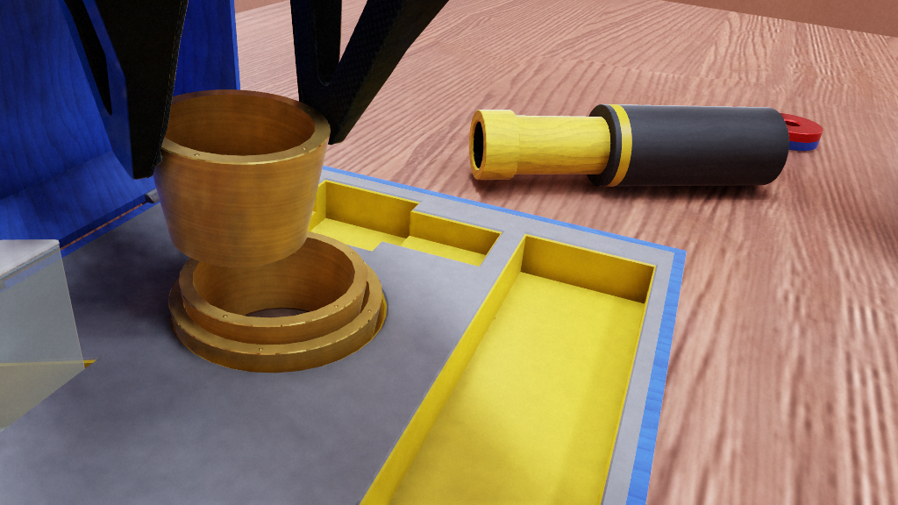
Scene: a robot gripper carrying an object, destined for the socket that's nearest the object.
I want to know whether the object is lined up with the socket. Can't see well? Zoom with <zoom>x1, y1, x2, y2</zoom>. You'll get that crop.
<zoom>60, 50, 450, 440</zoom>
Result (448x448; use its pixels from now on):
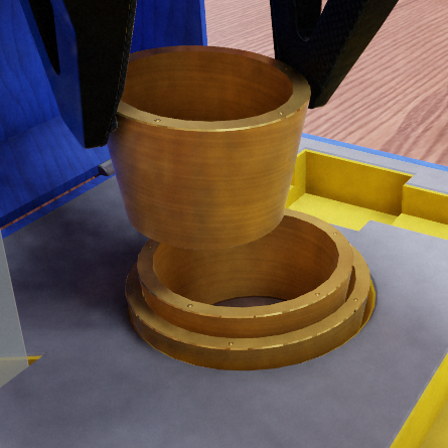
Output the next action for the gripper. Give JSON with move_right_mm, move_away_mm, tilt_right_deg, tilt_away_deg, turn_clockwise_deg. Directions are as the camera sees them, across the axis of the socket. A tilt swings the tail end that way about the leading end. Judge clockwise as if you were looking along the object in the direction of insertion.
{"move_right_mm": 8.6, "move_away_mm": 3.7, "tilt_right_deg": -2, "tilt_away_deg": 3, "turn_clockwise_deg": 0}
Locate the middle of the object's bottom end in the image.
[207, 208]
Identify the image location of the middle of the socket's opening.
[247, 255]
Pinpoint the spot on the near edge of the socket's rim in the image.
[252, 306]
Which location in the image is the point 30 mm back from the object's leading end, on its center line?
[204, 84]
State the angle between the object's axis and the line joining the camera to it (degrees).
58.7°
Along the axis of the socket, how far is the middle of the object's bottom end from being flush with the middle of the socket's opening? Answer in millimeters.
15.1 mm
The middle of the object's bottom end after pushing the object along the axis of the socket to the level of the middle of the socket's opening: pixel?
[211, 265]
